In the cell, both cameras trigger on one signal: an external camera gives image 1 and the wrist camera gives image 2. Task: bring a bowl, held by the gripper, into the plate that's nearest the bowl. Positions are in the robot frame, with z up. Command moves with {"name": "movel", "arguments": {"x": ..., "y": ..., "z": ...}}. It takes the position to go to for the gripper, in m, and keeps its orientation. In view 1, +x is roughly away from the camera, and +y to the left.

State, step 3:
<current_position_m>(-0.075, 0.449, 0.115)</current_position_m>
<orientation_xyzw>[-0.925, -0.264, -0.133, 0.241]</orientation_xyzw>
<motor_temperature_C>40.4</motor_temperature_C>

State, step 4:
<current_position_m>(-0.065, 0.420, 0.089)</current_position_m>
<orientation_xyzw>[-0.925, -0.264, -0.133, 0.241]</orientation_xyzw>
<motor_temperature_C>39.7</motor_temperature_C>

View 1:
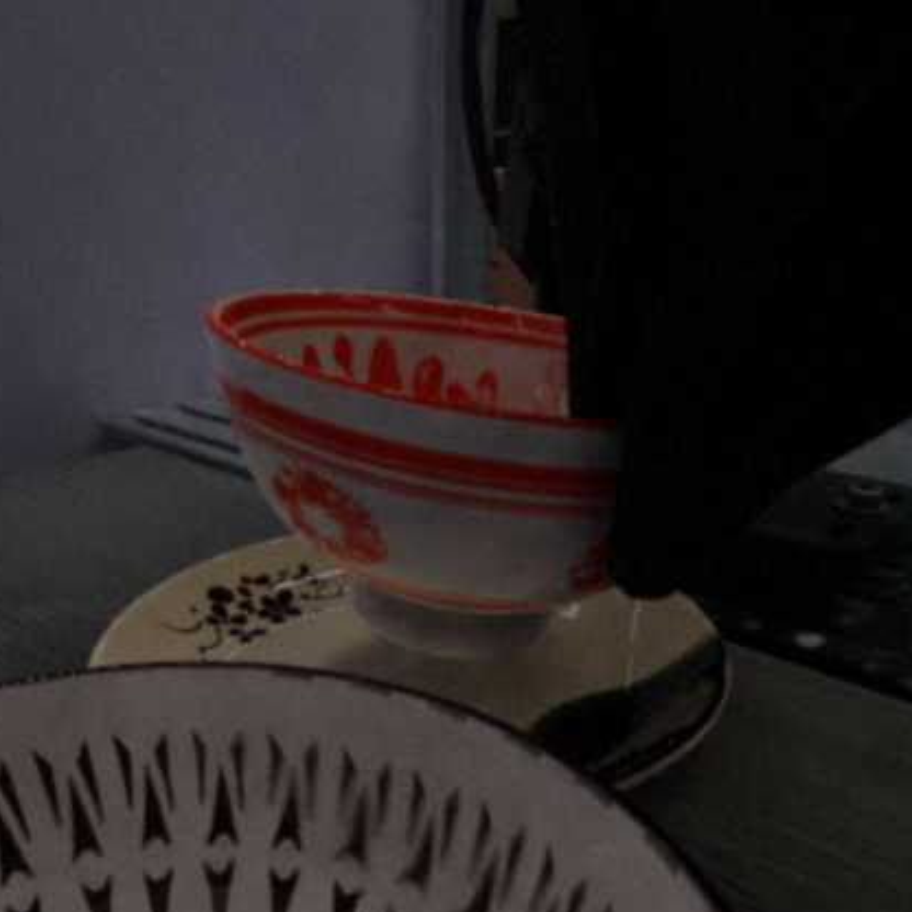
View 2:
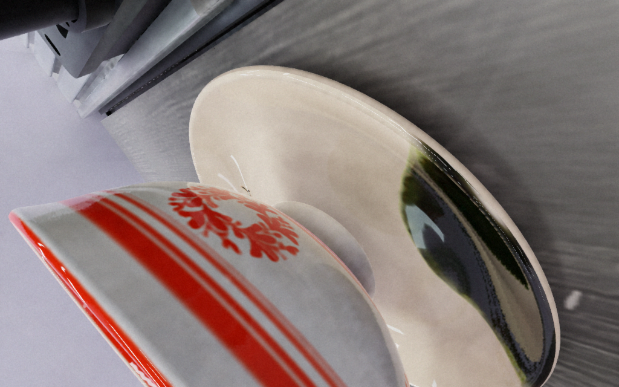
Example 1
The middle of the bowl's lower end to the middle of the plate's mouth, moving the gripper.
{"name": "movel", "arguments": {"x": -0.066, "y": 0.431, "z": 0.085}}
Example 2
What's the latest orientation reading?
[-0.925, -0.264, -0.133, 0.241]
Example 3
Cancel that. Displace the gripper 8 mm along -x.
{"name": "movel", "arguments": {"x": -0.073, "y": 0.420, "z": 0.089}}
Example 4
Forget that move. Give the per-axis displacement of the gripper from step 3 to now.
(0.010, -0.029, -0.026)
